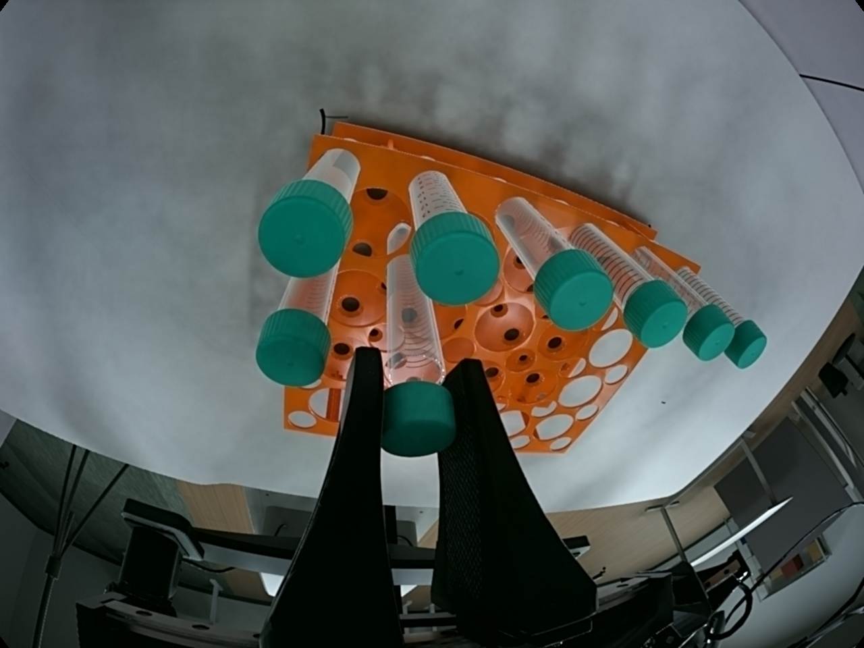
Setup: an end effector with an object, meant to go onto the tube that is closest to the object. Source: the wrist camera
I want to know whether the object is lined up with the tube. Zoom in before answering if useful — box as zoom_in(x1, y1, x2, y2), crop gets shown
zoom_in(320, 320, 480, 480)
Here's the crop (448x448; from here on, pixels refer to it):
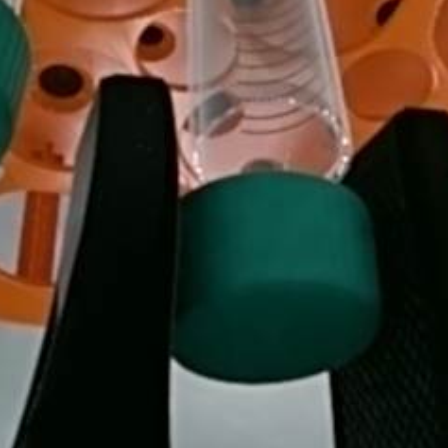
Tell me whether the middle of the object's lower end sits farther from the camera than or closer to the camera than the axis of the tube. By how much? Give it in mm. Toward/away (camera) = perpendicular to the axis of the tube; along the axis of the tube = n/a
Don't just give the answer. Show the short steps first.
Leading end at x=260, y=237, tube at x=271, y=157
Gap along the axis ≈ 9.1 mm
Pushed straight on, it lands at x=254, y=170
Its miss has a component of 11.4 px farther from the camera
Scale that way ≈ 6.87 px/mm
Offset = 11.4 / 6.87 = 1.7 mm
Final answer: Farther, 1.7 mm
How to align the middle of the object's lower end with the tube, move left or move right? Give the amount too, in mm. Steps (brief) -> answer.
Leading end at x=260, y=237, tube at x=271, y=157
Gap along the axis ≈ 9.1 mm
Pushed straight on, it lands at x=254, y=170
Its miss has a component of 17.8 px left
Scale that way ≈ 9.82 px/mm
Offset = 17.8 / 9.82 = 1.8 mm
Final answer: Right, 1.8 mm
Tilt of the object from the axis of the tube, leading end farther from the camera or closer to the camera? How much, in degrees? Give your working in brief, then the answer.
If it were straight, the object would be seen about 50° from end-on
It's seen about 55° from end-on
Its rear end leans 55 - 50 = 5° farther from the camera, so its leading end points closer to the camera
Final answer: Closer, 5 degrees
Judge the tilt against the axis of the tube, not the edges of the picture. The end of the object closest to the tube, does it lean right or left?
It leans left.
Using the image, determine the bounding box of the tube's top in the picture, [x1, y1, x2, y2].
[189, 96, 351, 211]
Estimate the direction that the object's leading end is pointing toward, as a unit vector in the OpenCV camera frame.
[-0.13, -0.67, 0.73]
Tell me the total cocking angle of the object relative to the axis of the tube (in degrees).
6 degrees
